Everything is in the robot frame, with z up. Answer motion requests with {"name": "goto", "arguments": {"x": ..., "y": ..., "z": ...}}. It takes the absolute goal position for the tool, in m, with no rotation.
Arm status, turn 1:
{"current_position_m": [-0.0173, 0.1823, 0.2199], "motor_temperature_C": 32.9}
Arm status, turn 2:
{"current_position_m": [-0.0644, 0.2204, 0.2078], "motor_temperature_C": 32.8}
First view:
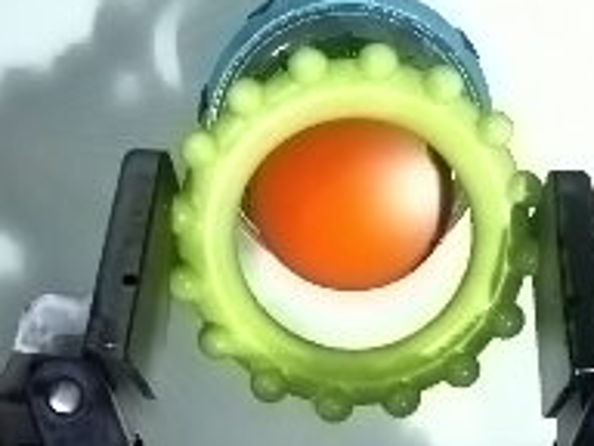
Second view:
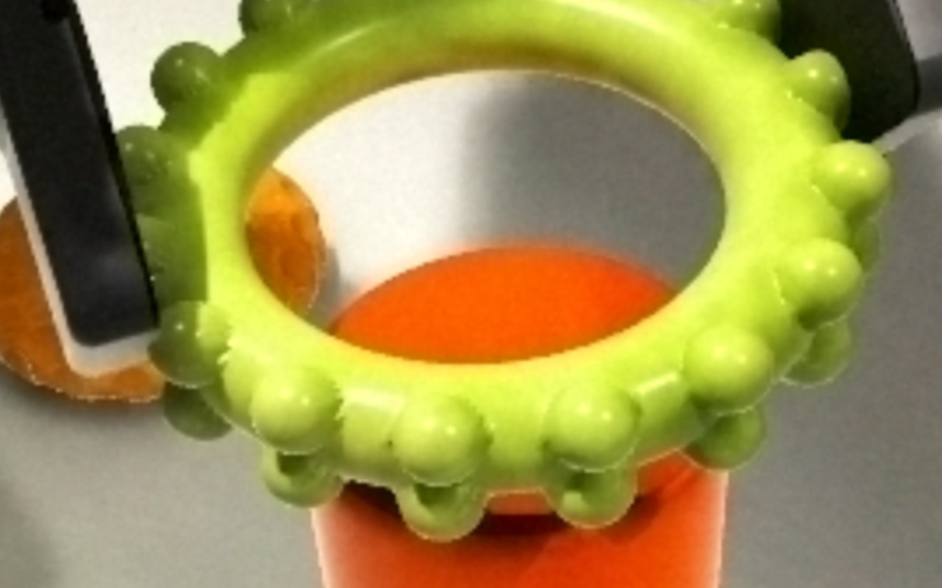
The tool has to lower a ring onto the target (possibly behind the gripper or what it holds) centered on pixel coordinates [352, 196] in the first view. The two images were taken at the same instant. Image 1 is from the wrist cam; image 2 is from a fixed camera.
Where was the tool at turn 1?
[-0.0173, 0.1823, 0.2199]
